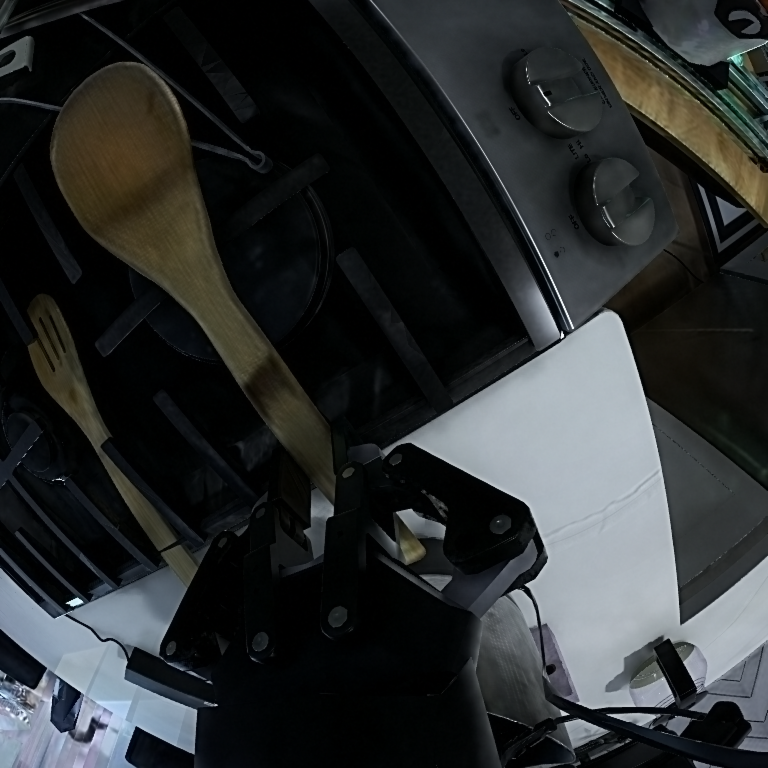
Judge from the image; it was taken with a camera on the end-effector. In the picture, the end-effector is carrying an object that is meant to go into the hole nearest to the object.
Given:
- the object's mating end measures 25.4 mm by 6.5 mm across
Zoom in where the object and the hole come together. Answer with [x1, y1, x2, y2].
[350, 520, 590, 760]
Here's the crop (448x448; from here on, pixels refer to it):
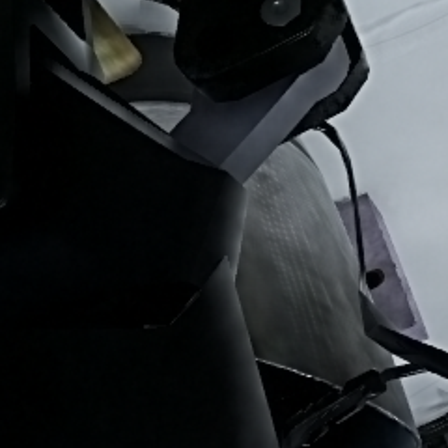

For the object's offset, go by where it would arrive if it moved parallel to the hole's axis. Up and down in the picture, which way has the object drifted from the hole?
Up

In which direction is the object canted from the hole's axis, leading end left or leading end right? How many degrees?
4 degrees left

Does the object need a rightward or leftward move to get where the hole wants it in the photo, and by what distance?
Rightward, 19.4 mm

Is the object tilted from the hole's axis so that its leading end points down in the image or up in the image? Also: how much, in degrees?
4 degrees up

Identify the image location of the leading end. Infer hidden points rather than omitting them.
[108, 75]

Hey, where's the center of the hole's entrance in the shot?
[353, 287]

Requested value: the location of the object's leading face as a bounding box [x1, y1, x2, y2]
[75, 57, 143, 93]

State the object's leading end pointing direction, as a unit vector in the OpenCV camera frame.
[0.47, 0.78, 0.42]

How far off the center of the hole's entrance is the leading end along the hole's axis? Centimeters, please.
Can't tell exactly from this far: roughly 18.00 to 22.20 cm. A closer look would settle it.

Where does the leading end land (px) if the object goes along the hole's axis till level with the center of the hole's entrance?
[312, 282]

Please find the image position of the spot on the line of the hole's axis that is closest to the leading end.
[166, 79]
